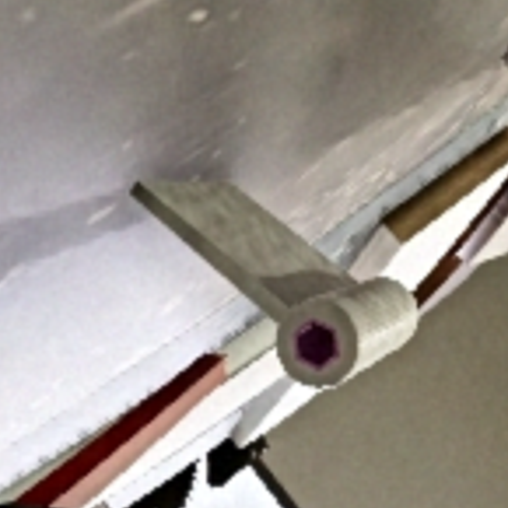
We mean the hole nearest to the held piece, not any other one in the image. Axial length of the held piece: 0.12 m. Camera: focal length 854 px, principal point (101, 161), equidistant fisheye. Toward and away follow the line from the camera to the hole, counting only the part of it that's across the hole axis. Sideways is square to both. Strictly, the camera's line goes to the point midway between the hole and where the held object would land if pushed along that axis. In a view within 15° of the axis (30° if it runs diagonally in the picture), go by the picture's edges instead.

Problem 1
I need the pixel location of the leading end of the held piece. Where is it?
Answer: (225, 355)
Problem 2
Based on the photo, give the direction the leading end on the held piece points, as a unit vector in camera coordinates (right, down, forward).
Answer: [0.47, -0.11, 0.87]
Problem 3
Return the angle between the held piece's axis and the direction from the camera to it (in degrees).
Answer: 28 degrees
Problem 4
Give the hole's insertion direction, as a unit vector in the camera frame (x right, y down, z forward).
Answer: [0.59, 0.02, 0.81]
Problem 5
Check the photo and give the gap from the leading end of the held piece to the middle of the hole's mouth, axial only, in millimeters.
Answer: 19.8 mm
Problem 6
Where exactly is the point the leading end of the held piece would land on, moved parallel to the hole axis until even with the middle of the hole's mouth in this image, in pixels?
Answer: (264, 340)
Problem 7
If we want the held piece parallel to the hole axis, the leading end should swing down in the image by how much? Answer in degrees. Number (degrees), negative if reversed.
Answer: 10
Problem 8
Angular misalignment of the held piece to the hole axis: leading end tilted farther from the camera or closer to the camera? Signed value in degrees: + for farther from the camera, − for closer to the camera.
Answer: 4
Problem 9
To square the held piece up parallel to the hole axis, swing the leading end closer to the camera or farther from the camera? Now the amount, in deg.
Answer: Closer, 4 degrees
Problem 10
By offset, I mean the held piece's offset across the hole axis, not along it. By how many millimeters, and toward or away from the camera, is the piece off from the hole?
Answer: 12.1 mm away from the camera.
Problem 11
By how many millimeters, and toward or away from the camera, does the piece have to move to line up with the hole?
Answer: 12.1 mm toward the camera.
